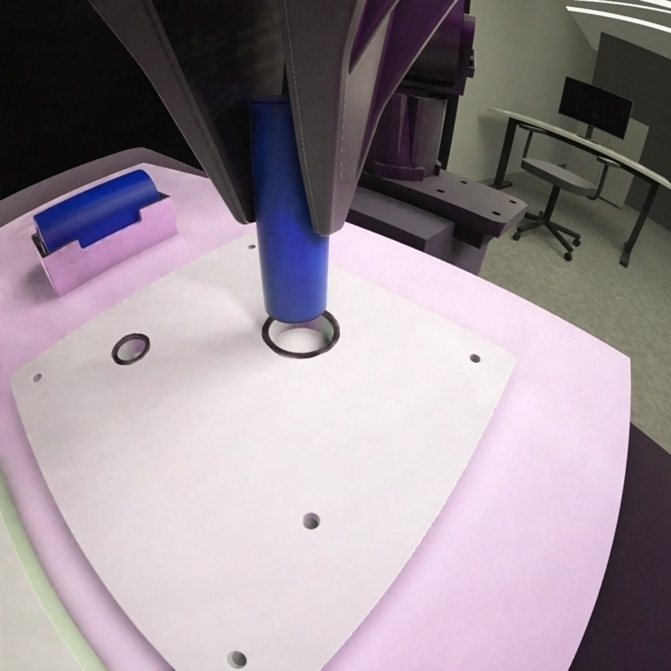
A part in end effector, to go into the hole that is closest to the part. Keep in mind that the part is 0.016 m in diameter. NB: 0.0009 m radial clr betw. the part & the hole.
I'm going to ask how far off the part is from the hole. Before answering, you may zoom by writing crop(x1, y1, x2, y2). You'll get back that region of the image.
crop(120, 0, 520, 400)
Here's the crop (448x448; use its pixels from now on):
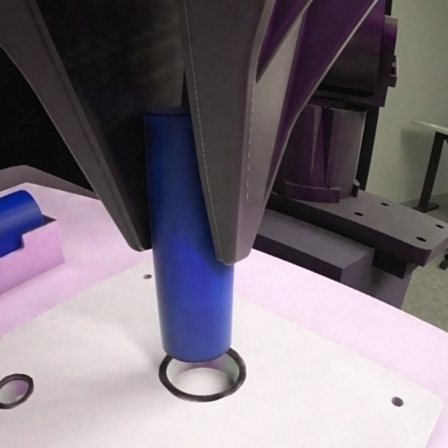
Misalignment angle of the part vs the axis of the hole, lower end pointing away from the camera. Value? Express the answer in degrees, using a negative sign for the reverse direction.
1
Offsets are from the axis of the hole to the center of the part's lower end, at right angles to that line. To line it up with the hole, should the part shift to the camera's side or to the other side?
the other side
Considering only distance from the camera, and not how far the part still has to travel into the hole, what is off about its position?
It is too close to the camera
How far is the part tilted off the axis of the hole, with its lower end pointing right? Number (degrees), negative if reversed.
1
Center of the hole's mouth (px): (202, 368)
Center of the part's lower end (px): (196, 341)
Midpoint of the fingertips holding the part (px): (193, 253)
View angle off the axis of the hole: 48°
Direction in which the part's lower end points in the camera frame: [-0.04, 0.72, 0.70]
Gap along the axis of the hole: 1.01 cm
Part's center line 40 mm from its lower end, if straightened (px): (195, 163)
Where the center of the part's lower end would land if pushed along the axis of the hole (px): (197, 373)
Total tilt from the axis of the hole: 1°
